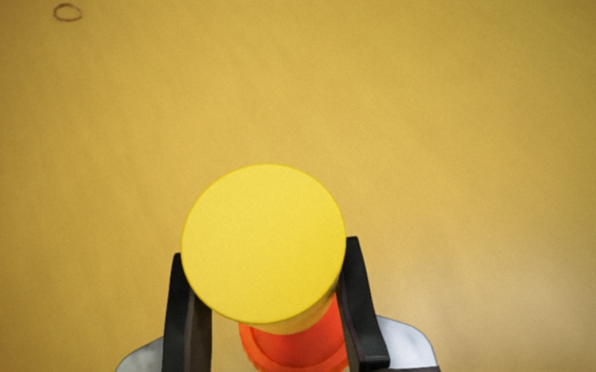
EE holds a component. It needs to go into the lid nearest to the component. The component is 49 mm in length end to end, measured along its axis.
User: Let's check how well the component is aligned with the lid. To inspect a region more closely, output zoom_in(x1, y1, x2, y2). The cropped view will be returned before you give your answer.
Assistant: zoom_in(70, 42, 400, 372)
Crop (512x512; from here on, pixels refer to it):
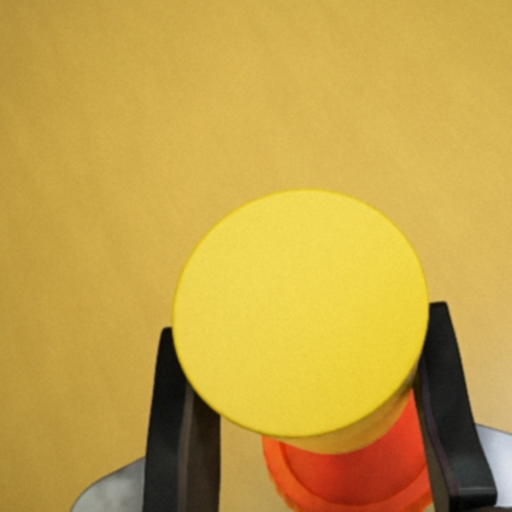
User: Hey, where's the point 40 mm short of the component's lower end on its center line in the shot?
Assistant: (306, 320)
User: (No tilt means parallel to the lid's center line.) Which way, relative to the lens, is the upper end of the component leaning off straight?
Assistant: Toward the lens
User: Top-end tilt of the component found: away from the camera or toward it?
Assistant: The top end is tilted 12° toward the camera.
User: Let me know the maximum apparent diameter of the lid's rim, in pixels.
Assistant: 159 px
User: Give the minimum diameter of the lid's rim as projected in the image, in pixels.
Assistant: 147 px
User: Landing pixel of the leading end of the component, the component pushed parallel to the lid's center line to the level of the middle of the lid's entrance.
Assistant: (351, 427)
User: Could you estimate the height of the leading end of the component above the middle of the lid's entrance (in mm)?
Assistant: 32.0 mm
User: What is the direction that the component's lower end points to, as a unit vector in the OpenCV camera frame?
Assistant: [0.09, 0.39, 0.92]
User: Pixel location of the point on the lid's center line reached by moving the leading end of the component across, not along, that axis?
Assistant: (338, 368)
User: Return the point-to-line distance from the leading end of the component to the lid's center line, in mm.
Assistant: 1.6 mm
